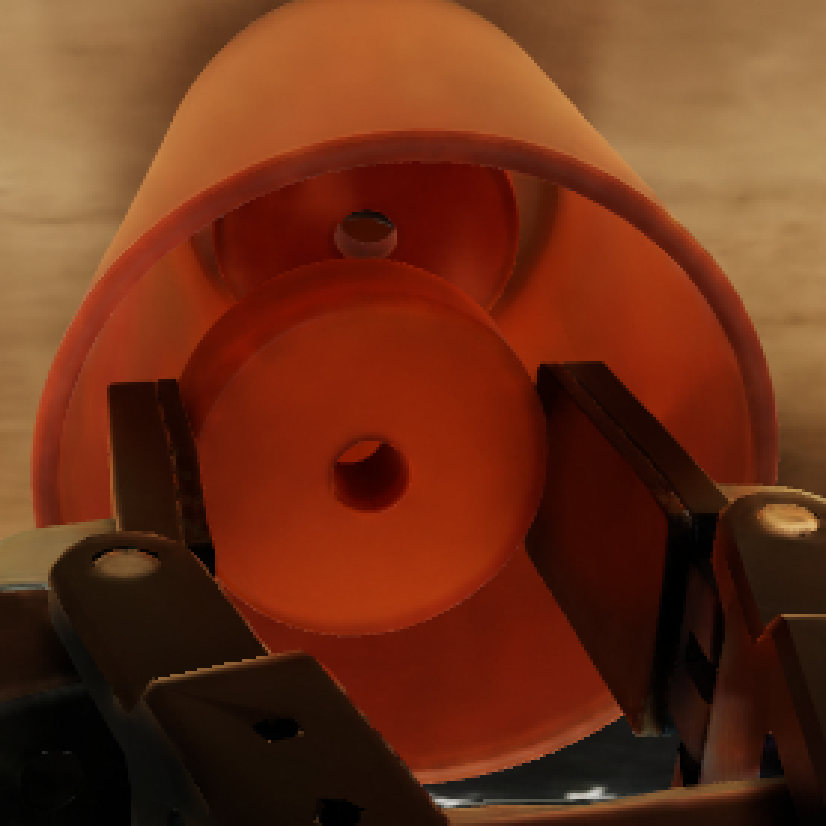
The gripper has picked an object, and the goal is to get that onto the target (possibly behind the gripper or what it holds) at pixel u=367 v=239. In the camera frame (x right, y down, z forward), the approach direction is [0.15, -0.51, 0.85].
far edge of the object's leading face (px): (362, 590)
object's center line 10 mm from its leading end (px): (368, 471)
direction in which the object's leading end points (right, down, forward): [0.00, -0.38, 0.93]
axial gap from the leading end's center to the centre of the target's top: 37 mm
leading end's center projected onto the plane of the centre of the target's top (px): (340, 270)
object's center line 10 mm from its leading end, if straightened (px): (351, 484)

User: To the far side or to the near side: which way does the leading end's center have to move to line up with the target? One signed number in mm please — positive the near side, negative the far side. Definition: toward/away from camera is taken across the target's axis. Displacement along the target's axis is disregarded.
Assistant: +4

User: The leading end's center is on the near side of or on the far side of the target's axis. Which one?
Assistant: far side

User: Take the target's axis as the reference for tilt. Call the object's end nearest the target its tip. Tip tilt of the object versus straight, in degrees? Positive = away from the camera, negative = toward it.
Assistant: +7.3°

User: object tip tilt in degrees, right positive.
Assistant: -10.0
